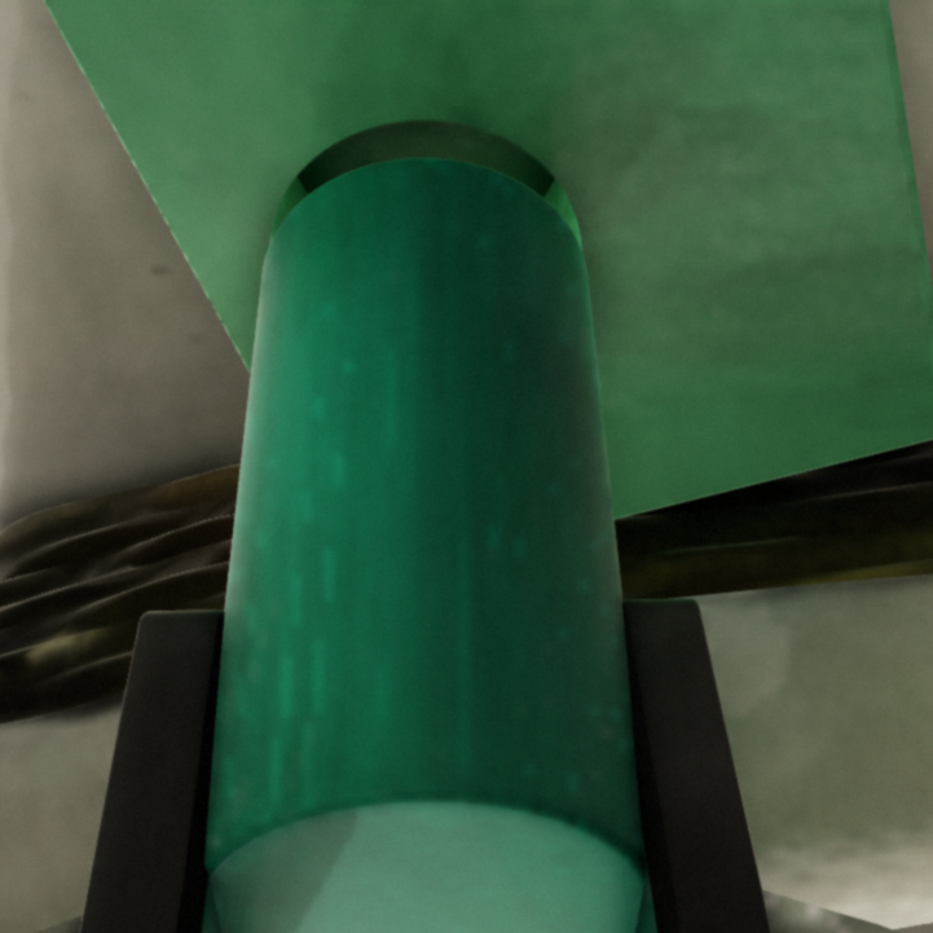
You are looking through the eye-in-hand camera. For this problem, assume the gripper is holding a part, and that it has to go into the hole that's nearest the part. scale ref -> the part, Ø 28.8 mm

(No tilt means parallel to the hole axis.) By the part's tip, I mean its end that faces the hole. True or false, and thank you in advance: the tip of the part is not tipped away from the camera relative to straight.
True

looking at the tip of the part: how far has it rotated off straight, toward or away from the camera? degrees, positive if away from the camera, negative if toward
-5°

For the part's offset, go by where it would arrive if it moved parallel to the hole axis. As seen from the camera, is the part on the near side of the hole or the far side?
near

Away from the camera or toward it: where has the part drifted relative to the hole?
Toward it
